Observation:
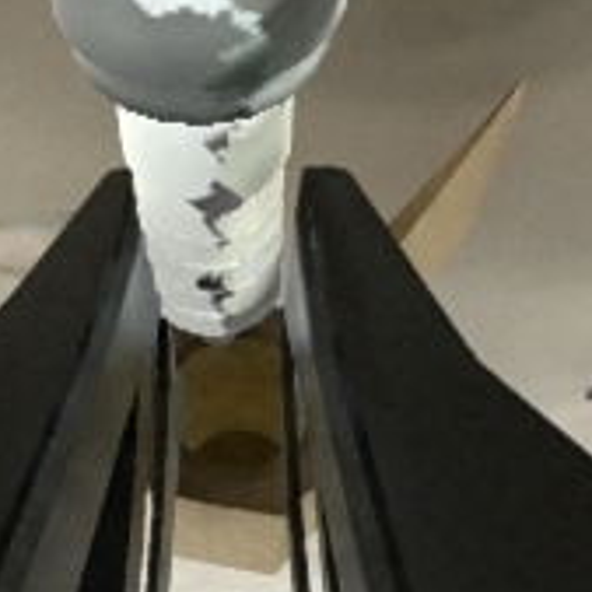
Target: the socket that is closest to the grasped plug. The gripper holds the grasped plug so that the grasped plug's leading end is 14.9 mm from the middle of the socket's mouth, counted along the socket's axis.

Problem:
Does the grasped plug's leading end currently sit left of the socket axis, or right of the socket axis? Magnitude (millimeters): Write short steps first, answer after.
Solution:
Leading end at (217, 330), socket at (239, 401)
Gap along the axis ≈ 14.9 mm
Pushed straight in, it lands at (220, 378)
Its miss has a component of 18.2 px left
Scale that way ≈ 10.12 px/mm
Offset = 18.2 / 10.12 = 1.8 mm
Answer: 1.8 mm left
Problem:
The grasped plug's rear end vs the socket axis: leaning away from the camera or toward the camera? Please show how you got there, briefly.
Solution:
If it were straight, the grasped plug would be seen about 20° from end-on
It's seen about 29° from end-on
Its rear end leans 29 - 20 = 9° away from the camera, so its leading end points toward the camera
Answer: away
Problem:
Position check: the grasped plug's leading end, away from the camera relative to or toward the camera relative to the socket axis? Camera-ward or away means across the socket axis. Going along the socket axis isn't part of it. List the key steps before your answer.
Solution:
Leading end at (217, 330), socket at (239, 401)
Gap along the axis ≈ 14.9 mm
Pushed straight in, it lands at (220, 378)
Its miss has a component of 23.6 px away from the camera
Scale that way ≈ 9.16 px/mm
Offset = 23.6 / 9.16 = 2.6 mm
Answer: away
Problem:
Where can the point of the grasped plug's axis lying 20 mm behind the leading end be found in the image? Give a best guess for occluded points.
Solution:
(210, 204)
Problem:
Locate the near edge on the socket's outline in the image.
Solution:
(242, 468)
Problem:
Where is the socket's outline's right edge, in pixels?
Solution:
(311, 399)
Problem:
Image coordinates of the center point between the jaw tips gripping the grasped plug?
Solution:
(219, 229)
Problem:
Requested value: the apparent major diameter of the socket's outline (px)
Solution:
142
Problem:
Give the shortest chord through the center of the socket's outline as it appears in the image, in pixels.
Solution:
128
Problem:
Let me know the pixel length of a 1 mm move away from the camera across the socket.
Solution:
9.2
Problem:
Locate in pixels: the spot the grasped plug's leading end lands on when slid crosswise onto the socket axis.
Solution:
(239, 356)
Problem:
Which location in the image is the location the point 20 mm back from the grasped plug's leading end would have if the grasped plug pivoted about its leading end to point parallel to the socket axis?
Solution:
(213, 241)
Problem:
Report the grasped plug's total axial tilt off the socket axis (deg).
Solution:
10
